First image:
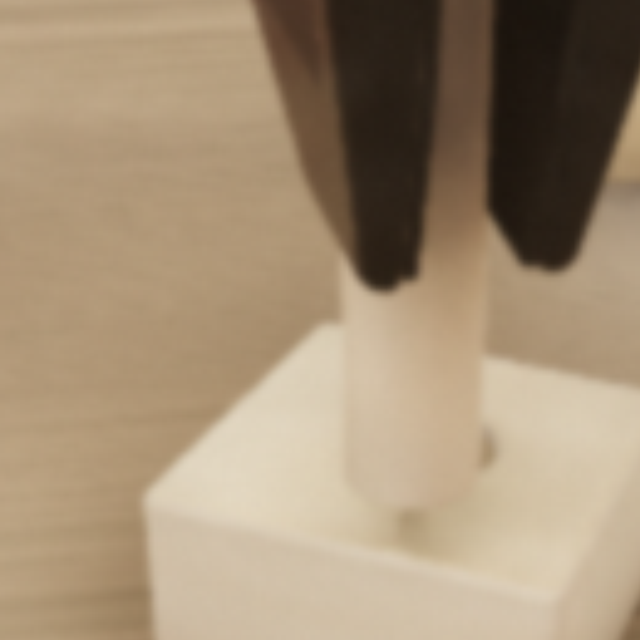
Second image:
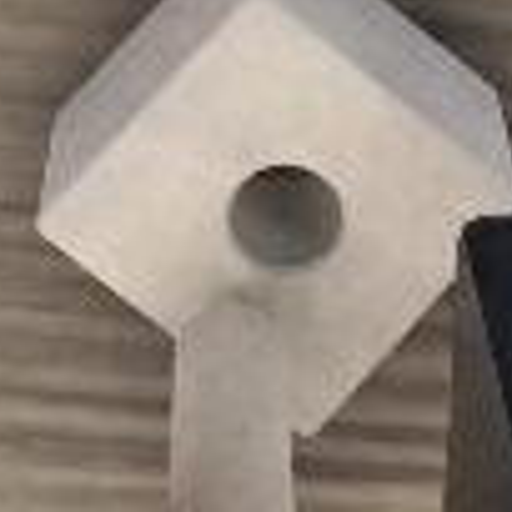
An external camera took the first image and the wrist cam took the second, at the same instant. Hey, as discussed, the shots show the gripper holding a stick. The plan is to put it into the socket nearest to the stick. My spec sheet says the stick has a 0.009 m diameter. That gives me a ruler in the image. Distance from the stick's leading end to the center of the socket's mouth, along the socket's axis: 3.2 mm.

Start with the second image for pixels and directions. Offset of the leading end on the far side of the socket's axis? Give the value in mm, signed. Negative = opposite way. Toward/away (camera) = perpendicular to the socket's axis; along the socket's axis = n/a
9.4
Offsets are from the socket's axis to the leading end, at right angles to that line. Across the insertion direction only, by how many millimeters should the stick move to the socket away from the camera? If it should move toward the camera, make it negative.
-9.4 mm
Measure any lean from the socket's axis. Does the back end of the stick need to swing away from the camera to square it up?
Yes
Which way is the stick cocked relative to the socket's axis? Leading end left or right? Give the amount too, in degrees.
left, 1°
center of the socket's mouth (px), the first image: x=431, y=441
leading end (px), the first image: x=411, y=478
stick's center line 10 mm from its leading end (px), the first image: x=413, y=342
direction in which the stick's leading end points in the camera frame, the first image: [-0.08, 0.84, 0.53]
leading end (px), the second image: x=230, y=351
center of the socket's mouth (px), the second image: x=285, y=222
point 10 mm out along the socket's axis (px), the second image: x=288, y=300
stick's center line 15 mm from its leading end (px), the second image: x=231, y=480
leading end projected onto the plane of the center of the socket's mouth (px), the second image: x=230, y=325
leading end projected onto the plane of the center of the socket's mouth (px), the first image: x=410, y=519
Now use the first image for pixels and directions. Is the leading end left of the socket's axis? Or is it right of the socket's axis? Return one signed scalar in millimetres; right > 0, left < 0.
-1.4
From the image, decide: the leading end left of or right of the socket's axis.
left
